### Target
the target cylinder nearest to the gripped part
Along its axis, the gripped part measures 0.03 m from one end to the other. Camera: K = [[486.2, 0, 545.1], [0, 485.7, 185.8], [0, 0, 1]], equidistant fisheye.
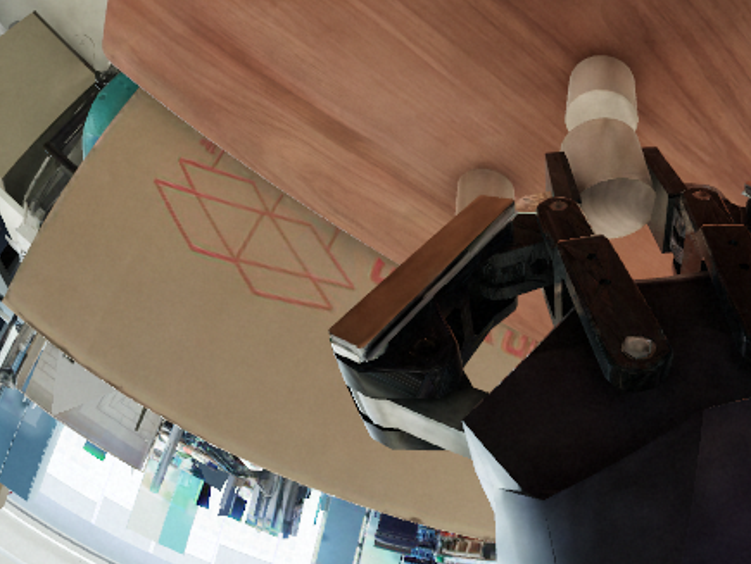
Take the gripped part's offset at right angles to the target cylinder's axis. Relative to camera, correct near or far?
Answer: Far

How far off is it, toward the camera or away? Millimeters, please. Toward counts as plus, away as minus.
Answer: +1.9 mm

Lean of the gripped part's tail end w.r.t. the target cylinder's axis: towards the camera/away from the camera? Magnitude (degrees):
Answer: 2° away

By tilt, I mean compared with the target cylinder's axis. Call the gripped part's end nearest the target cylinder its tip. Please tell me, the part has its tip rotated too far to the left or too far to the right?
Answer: Too far to the left.

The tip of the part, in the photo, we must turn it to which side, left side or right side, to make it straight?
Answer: right

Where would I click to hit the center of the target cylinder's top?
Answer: x=601, y=121

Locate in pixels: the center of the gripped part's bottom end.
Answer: x=599, y=149

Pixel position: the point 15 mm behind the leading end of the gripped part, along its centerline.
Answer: x=607, y=177

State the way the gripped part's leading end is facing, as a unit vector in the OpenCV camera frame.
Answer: [-0.09, -0.70, 0.71]

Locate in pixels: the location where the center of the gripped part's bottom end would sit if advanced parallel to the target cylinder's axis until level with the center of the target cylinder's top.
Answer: x=600, y=117
